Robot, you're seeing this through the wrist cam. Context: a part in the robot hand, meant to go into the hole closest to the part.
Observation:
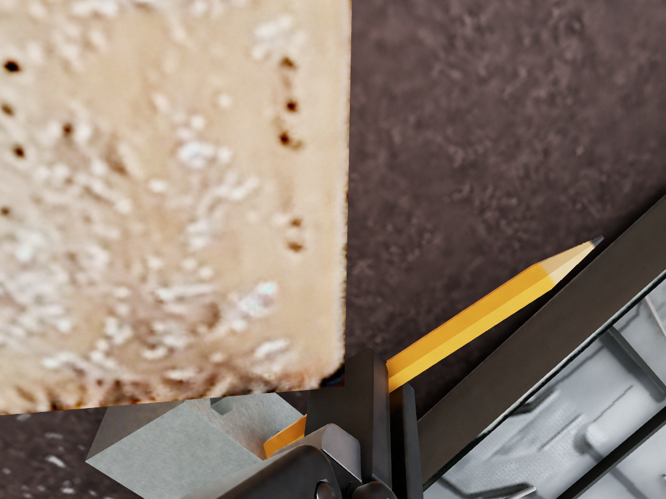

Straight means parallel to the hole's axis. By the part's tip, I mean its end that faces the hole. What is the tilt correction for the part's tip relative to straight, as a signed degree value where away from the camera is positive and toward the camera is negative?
+11.8°
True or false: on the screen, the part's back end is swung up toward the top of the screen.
True
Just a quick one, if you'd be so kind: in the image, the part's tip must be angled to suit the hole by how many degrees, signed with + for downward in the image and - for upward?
-6.9°
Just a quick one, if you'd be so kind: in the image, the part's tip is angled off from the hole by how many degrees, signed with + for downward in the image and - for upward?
+6.9°
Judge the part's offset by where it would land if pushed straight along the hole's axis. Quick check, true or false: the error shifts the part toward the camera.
True
